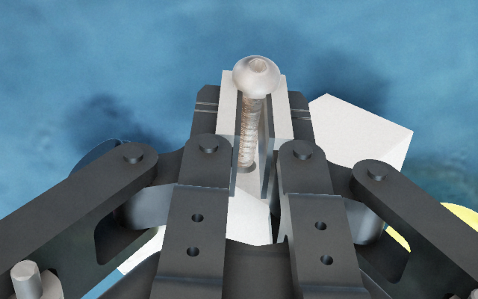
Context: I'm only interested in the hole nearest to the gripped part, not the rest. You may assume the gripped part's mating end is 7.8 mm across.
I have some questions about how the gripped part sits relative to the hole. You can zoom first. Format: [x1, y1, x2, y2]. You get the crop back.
[170, 70, 280, 180]
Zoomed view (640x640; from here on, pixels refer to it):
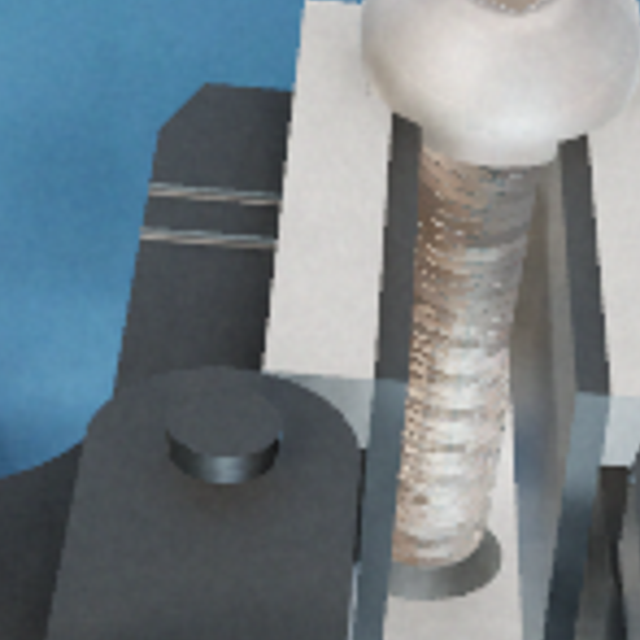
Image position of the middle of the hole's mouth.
(411,546)
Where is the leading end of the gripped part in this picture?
(425,525)
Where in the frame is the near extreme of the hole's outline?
(404,598)
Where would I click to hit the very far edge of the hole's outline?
(419,497)
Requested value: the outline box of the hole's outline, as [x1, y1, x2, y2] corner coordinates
[321, 496, 502, 600]
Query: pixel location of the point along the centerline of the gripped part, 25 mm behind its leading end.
(459,306)
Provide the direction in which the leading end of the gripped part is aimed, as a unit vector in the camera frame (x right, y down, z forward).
[-0.07, 0.53, 0.85]
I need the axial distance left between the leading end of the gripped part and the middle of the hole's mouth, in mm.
2.0
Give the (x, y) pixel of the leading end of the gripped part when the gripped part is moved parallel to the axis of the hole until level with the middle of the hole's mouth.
(422,550)
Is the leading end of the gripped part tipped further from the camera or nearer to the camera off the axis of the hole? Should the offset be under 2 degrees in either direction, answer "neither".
further
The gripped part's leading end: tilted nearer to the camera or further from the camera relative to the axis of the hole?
further
